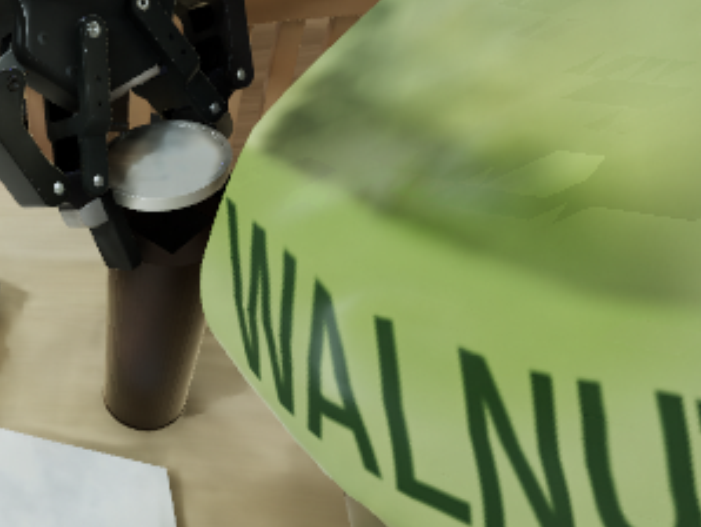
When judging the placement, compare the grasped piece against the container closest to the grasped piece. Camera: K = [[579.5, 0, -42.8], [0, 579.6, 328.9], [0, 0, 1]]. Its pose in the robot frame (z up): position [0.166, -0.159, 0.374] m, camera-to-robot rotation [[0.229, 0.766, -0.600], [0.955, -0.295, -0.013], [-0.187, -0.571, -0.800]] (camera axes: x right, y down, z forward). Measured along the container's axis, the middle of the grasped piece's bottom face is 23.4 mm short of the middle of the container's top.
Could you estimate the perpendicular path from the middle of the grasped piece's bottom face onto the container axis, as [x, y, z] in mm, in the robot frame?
[10.2, 1.3, 0.0]
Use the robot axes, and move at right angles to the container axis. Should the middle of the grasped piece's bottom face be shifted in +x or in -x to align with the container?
+x
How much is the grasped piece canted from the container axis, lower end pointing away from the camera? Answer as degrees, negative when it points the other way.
-4.0
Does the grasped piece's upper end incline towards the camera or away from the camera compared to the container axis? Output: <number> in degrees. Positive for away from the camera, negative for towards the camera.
4.0
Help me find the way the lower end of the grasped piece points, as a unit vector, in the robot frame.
[0.11, 0.05, -0.99]
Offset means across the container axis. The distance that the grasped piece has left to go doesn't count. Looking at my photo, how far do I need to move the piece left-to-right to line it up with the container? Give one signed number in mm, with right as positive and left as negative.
+6 mm
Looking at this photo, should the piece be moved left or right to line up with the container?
It should be moved right.
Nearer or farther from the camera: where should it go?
nearer
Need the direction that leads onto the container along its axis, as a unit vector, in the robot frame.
[0.00, 0.00, -1.00]
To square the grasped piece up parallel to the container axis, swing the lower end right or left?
left
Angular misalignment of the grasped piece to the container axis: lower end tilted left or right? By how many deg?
5.5 degrees right
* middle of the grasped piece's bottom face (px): (161,170)
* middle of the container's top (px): (168,222)
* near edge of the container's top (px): (163,266)
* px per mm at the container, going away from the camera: 1.5
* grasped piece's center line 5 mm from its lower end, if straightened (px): (162,161)
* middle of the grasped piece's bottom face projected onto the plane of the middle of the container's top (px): (156,209)
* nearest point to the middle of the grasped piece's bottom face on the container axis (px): (174,183)
